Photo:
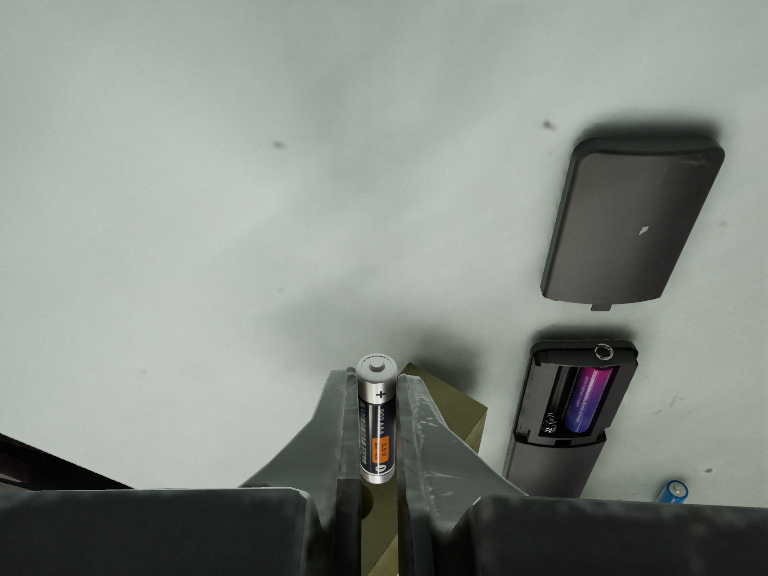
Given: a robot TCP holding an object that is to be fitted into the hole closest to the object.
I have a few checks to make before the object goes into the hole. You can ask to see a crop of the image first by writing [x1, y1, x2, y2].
[280, 340, 490, 550]
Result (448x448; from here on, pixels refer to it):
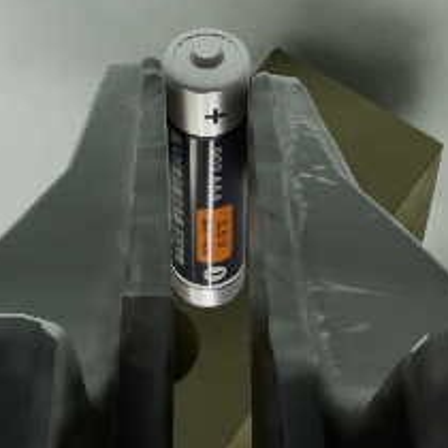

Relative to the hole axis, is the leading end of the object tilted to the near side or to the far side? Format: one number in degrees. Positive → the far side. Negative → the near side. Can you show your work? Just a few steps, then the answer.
If it were straight, the object would be seen about 27° from end-on
It's seen about 35° from end-on
Its back end leans 35 - 27 = 8° to the far side, so its leading end points to the near side
Final answer: -8

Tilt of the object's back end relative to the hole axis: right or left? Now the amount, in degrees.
right, 2 deg
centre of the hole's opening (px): (157, 345)
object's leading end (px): (207, 276)
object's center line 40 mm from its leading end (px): (206, 72)
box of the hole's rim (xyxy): [115, 304, 199, 387]
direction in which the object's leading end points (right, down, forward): [0.00, 0.79, 0.61]
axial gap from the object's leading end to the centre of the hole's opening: 20.9 mm
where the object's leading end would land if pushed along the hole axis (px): (210, 342)
